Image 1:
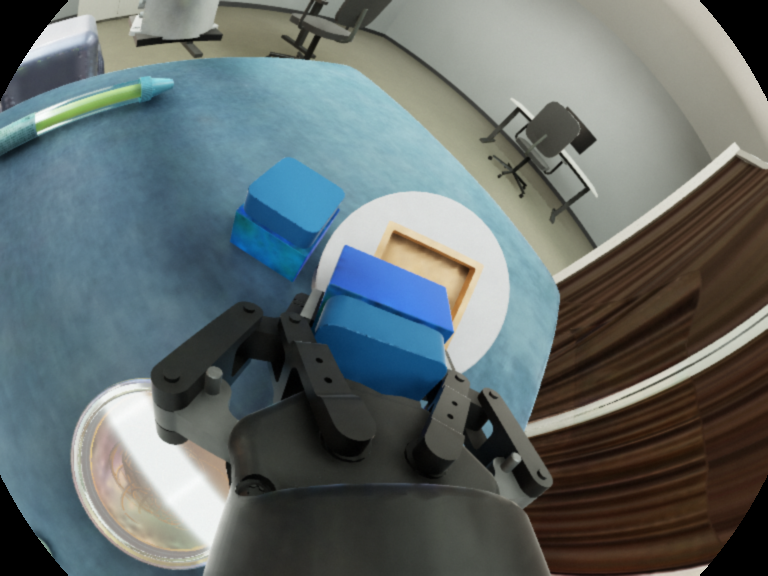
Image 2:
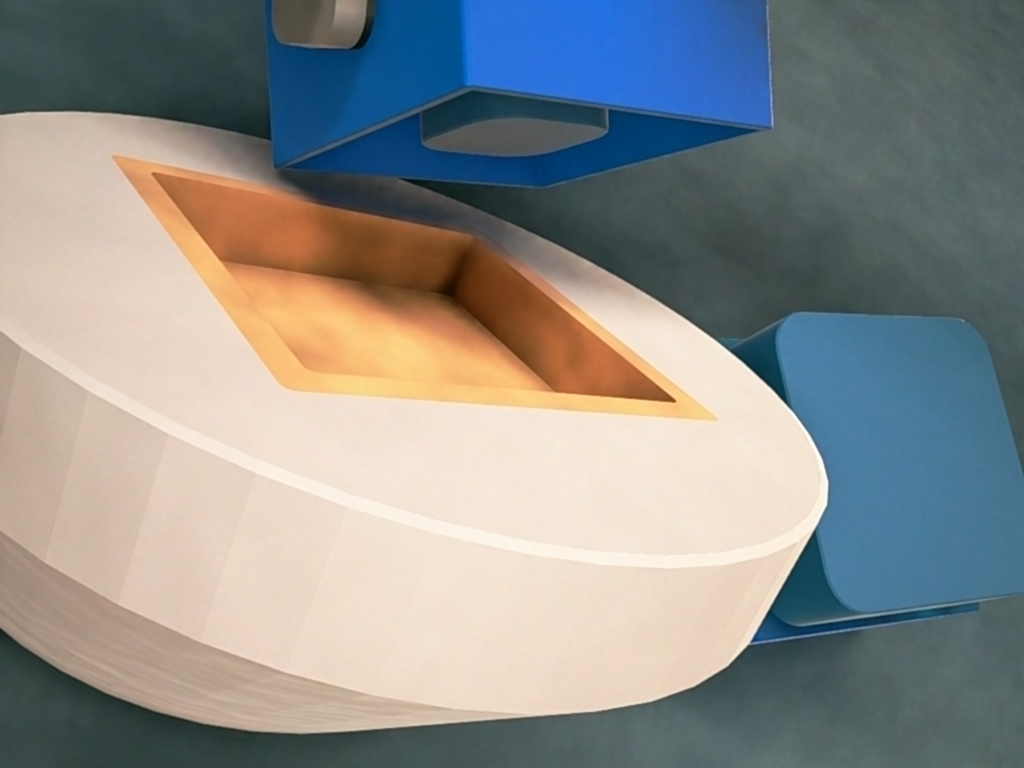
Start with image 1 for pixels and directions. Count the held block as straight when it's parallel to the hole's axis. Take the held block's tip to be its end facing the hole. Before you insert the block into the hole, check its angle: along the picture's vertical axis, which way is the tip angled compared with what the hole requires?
Up
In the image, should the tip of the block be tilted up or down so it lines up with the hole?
down
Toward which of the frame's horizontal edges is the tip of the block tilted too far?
Toward the top edge
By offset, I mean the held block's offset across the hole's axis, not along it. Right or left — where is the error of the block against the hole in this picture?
Left
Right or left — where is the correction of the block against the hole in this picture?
Right
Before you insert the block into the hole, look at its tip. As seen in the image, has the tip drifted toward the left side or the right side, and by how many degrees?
The right side, 6 degrees
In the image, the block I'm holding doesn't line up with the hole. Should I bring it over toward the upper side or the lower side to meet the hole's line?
upper
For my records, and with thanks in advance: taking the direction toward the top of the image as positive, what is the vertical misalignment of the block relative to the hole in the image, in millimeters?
-7 mm
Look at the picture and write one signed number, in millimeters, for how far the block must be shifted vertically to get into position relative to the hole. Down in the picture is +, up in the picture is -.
-7 mm
